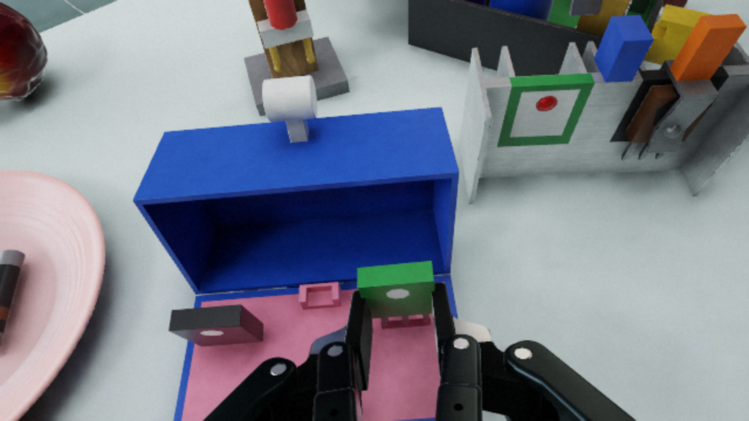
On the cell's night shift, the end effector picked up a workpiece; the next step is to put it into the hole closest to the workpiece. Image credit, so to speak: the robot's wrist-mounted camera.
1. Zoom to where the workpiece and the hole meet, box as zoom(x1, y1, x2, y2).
zoom(330, 240, 450, 360)
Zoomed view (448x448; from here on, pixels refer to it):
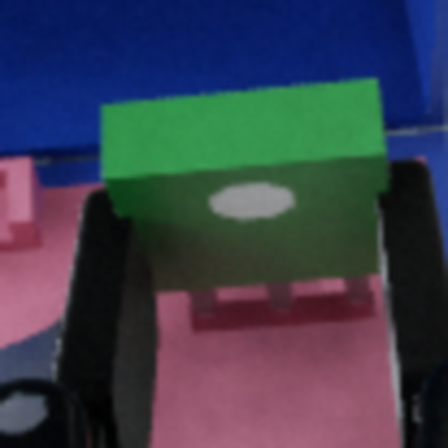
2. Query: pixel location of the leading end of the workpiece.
(284, 307)
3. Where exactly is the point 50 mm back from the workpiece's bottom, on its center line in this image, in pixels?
(244, 144)
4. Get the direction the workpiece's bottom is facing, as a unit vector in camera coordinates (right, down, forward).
[0.15, 0.56, 0.82]
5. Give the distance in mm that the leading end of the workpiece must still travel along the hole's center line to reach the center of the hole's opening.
1.4 mm
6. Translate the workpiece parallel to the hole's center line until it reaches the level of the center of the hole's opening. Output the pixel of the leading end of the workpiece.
(284, 310)
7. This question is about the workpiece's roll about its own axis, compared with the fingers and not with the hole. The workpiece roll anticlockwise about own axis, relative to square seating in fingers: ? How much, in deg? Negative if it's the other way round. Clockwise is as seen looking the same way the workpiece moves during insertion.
0.6
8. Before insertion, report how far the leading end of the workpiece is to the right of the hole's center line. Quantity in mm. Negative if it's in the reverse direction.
0.3
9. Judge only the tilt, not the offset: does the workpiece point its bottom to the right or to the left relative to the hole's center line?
Right
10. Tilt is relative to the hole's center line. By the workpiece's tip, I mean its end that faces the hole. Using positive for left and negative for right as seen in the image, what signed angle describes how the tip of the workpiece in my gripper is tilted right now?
-4.7°
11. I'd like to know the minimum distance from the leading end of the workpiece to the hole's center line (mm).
0.3 mm
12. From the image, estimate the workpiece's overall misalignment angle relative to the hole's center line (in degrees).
4.7°
